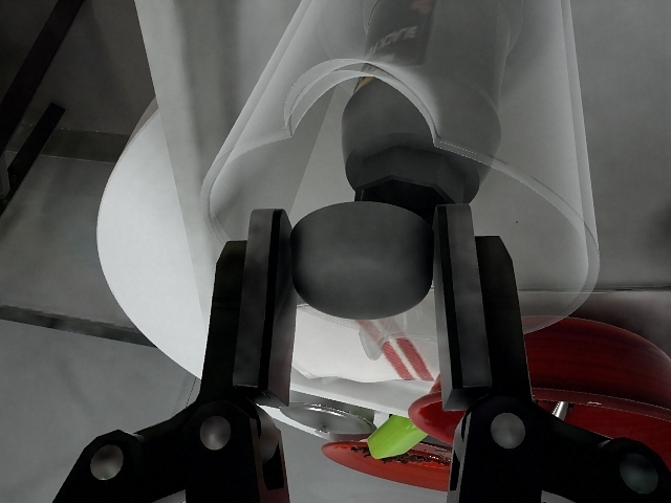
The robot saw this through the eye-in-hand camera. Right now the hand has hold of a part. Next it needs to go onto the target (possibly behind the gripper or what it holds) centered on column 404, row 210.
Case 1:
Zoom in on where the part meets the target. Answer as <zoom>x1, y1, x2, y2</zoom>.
<zoom>210, 90, 500, 380</zoom>
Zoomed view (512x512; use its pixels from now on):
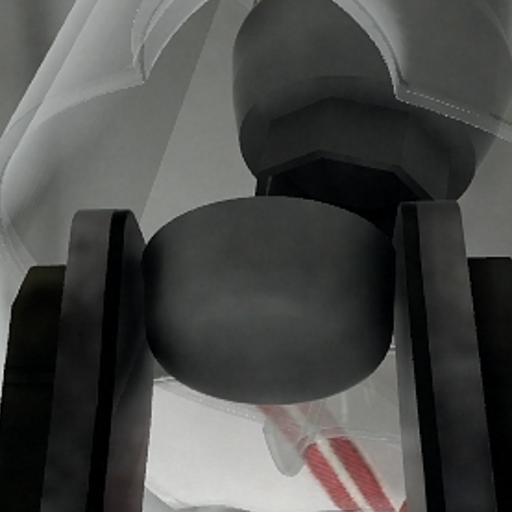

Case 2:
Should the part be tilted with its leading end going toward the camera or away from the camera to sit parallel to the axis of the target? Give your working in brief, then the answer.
If it were straight, the part would be seen about 60° from end-on
It's seen about 58° from end-on
Its back end leans 60 - 58 = 2° toward the camera, so its leading end points away from the camera
So: toward

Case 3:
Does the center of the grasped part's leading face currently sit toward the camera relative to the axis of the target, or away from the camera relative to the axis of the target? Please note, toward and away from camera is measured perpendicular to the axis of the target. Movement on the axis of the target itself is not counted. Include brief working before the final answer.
Leading end at (268, 273), target at (344, 212)
Gap along the axis ≈ 11.5 mm
Pushed straight on, it lands at (286, 196)
Its miss has a component of 4.3 px toward the camera
Scale that way ≈ 4.46 px/mm
Offset = 4.3 / 4.46 = 1.0 mm
So: toward

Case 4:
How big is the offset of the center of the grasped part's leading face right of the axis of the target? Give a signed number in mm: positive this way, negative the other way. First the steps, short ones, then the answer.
Leading end at (268, 273), target at (344, 212)
Gap along the axis ≈ 11.5 mm
Pushed straight on, it lands at (286, 196)
Its miss has a component of 60.3 px left
Scale that way ≈ 7.87 px/mm
Offset = 60.3 / 7.87 = 7.7 mm
So: -7.7

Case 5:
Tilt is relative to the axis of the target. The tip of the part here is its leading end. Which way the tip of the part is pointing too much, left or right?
It points too much to the left.

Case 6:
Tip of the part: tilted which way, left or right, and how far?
10° to the left

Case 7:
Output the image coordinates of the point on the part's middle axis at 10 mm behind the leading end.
(268, 345)

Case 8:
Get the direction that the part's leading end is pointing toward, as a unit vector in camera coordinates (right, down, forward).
[0.03, -0.85, 0.52]
